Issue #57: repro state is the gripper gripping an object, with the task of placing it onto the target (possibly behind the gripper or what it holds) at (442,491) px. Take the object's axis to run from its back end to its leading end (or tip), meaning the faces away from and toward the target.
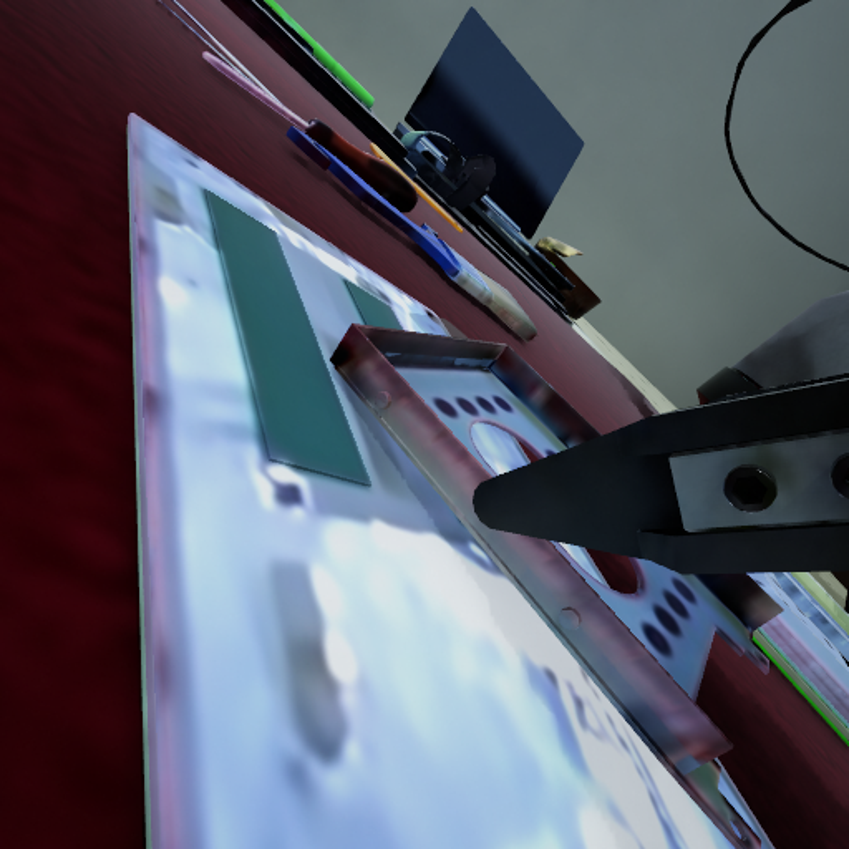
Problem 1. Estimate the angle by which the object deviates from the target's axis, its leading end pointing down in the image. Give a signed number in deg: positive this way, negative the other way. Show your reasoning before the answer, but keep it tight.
Leading end at (567, 518)
10 mm back along its center line: (597, 489)
If it were straight, that would be at (601, 492)
The difference has a component of 5.0 px up in the image
At about 4.68 px/mm, that's 5.0 / 4.68 = 1.1 mm
Its back end leans asin(1.1 / 10) = 6° that way, so its leading end points down in the image
Answer: 6

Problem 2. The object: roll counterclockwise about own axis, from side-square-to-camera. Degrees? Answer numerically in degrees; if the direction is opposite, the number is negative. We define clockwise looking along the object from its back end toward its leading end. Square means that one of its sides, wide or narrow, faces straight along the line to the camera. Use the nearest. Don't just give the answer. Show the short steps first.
Across its leading end, its midline runs from (424, 364) to (765, 731)
Square to the camera, that would run from (414, 364) to (765, 717)
So it's rolled about 5° clockwise
Answer: -5

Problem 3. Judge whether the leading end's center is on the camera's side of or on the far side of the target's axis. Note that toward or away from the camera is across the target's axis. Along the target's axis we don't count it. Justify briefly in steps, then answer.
Leading end at (567, 518), target at (442, 491)
Gap along the axis ≈ 10.8 mm
Pushed straight on, it lands at (532, 544)
Its miss has a component of 36.3 px away from the camera
Scale that way ≈ 1.75 px/mm
Offset = 36.3 / 1.75 = 20.7 mm
Answer: Far side

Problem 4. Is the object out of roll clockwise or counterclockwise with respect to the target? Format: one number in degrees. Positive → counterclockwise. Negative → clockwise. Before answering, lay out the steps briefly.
Across its leading end, its midline runs from (424, 364) to (765, 731)
Matched to the target, that would run from (466, 373) to (744, 772)
So it's rolled about 20° counterclockwise
Answer: 20

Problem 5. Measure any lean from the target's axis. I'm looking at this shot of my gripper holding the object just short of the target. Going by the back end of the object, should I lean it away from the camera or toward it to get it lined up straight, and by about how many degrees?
Away from the camera, 6°

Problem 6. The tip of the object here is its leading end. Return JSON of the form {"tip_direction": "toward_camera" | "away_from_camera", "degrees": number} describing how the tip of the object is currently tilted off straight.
{"tip_direction": "away_from_camera", "degrees": 6}
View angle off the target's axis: 65°
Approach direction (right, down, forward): [-0.67, 0.65, 0.37]
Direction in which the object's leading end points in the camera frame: [-0.55, 0.71, 0.44]
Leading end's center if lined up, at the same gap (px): (478, 459)
